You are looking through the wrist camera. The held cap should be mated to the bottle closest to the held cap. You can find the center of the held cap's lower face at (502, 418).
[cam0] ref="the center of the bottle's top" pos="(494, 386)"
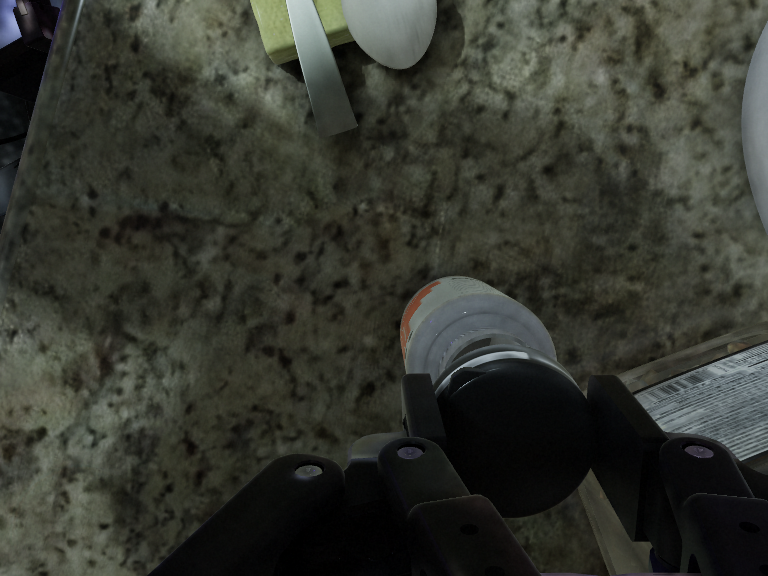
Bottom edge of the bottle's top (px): (493, 438)
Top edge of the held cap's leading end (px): (506, 343)
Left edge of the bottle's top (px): (440, 386)
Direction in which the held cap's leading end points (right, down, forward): [0.01, -0.25, 0.97]
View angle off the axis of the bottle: 17 degrees
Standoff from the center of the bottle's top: 31.1 mm
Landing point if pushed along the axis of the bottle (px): (483, 388)
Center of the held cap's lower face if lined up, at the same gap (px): (514, 415)
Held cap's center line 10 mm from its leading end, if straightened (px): (510, 430)
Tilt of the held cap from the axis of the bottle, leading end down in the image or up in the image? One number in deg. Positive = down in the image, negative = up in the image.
-9
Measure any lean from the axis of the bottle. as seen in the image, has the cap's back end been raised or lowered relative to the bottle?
it's been lowered.
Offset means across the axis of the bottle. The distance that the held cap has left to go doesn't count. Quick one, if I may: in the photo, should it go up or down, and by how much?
Up, 0.7 mm
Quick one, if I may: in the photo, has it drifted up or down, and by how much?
Down, 0.7 mm
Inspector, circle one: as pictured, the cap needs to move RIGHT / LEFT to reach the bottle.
Right
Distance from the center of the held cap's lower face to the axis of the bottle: 3.1 mm
